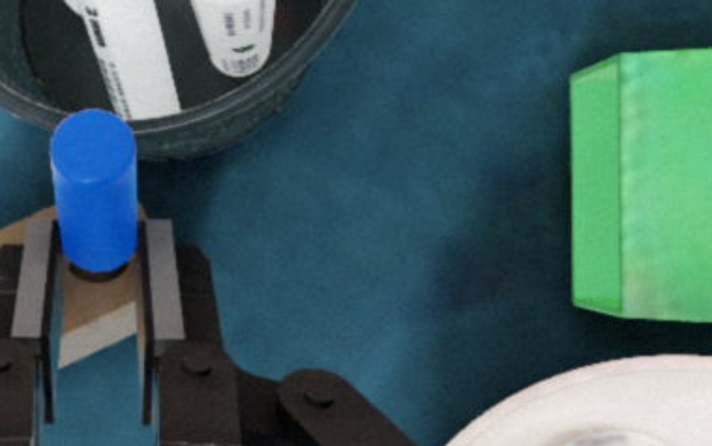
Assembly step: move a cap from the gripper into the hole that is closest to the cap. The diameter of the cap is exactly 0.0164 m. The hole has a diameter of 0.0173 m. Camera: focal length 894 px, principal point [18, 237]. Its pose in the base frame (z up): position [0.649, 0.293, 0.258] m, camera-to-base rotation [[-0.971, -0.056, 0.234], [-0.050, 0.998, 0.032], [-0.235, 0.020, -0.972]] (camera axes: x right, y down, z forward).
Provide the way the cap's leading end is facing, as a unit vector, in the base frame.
[0.09, 0.39, -0.92]

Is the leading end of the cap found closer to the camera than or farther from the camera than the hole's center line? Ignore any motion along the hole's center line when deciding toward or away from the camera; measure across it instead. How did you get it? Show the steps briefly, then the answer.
Leading end at [98, 236], hole at [97, 248]
Gap along the axis ≈ 26.9 mm
Pushed straight in, it lands at [101, 270]
Its miss has a component of 22.1 px closer to the camera
Scale that way ≈ 3.99 px/mm
Offset = 22.1 / 3.99 = 5.5 mm
=> closer

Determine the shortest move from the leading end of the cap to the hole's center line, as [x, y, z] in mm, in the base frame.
[1.5, -5.1, -1.6]

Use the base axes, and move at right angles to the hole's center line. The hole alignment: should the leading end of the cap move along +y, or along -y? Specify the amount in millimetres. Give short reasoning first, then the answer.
Move right ≈ -0.6 mm, along [-0.98, -0.13, -0.15]
Move farther from the camera ≈ 5.5 mm, along [0.17, -0.94, -0.31]
y: -0.6 × -0.13 + 5.5 × -0.94 = -5.1 mm
=> -y, 5.1 mm

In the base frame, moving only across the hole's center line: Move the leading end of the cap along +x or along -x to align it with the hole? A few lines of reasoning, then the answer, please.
Move right ≈ -0.6 mm, along [-0.98, -0.13, -0.15]
Move farther from the camera ≈ 5.5 mm, along [0.17, -0.94, -0.31]
x: -0.6 × -0.98 + 5.5 × 0.17 = 1.5 mm
=> +x

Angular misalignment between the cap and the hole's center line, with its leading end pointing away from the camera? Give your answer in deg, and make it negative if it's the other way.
-4

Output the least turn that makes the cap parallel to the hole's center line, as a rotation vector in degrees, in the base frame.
[-4, 0, -1]

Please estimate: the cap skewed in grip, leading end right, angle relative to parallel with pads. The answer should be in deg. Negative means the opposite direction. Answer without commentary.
1
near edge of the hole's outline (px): [99, 283]
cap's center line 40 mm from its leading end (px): [92, 149]
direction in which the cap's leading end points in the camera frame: [0.11, 0.37, 0.92]
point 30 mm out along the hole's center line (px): [93, 206]
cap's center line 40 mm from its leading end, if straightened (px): [93, 163]
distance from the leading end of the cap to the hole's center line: 5.6 mm
